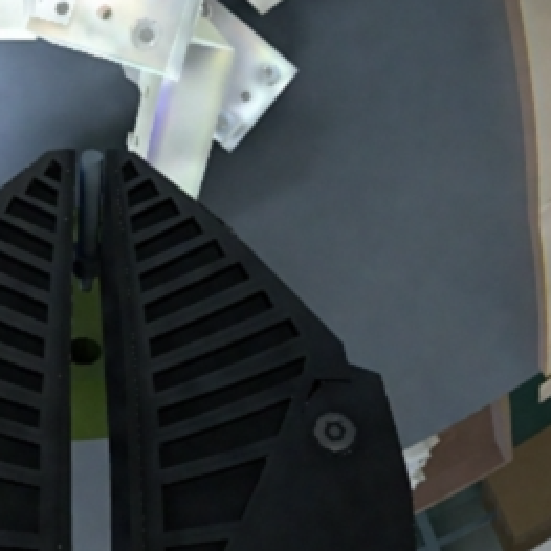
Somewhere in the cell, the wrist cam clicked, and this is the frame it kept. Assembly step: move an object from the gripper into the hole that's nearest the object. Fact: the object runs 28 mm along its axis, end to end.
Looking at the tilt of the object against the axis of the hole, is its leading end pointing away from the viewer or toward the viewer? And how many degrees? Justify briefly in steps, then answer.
Leading end at (85,286)
20 mm back along its center line: (90,199)
If it were straight, that would be at (90,191)
The difference has a component of 7.2 px toward the viewer
At about 3.41 px/mm, that's 7.2 / 3.41 = 2.1 mm
Its back end leans asin(2.1 / 20) = 6° that way, so its leading end points away from the viewer
=> away, 6°
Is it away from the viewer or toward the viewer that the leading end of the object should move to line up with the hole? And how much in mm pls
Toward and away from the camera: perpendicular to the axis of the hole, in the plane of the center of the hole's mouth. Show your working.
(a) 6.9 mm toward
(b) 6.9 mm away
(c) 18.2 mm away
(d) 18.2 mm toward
Leading end at (85,286), hole at (83,350)
Gap along the axis ≈ 24.6 mm
Pushed straight in, it lands at (81,375)
Its miss has a component of 24.5 px toward the viewer
Scale that way ≈ 3.53 px/mm
Offset = 24.5 / 3.53 = 6.9 mm
=> b
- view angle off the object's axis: 43°
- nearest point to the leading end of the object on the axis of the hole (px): (88,262)
